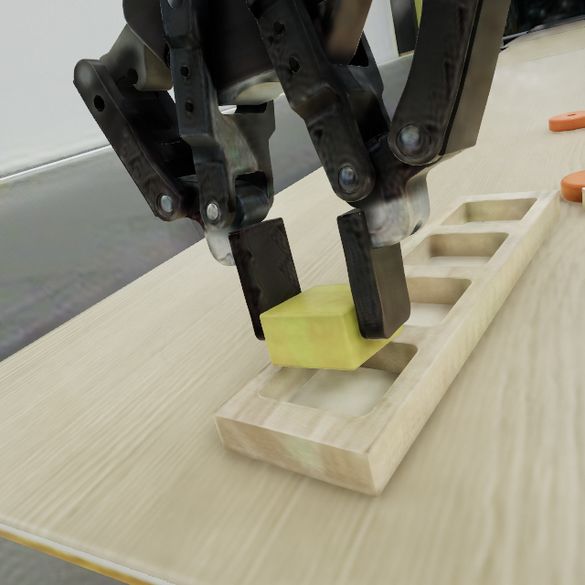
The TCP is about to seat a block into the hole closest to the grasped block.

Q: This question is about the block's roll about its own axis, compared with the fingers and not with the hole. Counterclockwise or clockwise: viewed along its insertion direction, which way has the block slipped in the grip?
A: It has slipped clockwise in the grip.
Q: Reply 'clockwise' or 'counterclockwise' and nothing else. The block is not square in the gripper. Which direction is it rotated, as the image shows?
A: clockwise
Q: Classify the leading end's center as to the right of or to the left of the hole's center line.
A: right
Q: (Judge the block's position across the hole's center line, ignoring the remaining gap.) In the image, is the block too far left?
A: No
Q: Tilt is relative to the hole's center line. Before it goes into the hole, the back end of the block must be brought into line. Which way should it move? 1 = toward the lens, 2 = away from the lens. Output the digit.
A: 1
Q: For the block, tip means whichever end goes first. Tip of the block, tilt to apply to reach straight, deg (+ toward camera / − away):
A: -9.1°
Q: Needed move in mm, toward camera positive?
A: 3.7 mm
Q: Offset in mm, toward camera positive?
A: -3.7 mm
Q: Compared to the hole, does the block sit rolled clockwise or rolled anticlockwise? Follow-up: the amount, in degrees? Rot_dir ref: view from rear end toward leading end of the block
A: clockwise, 0.2°
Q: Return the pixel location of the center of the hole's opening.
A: (339, 369)
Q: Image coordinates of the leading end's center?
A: (338, 348)
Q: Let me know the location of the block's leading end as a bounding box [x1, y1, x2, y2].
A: [271, 330, 405, 372]
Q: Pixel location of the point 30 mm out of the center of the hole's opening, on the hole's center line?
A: (318, 282)
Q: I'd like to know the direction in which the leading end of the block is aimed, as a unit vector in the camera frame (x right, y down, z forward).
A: [0.24, 0.95, 0.21]
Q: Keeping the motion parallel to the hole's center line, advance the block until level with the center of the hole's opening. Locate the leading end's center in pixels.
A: (341, 362)
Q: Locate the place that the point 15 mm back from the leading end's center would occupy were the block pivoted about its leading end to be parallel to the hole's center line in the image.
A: (328, 306)
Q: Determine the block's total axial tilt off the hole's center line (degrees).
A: 9.1°
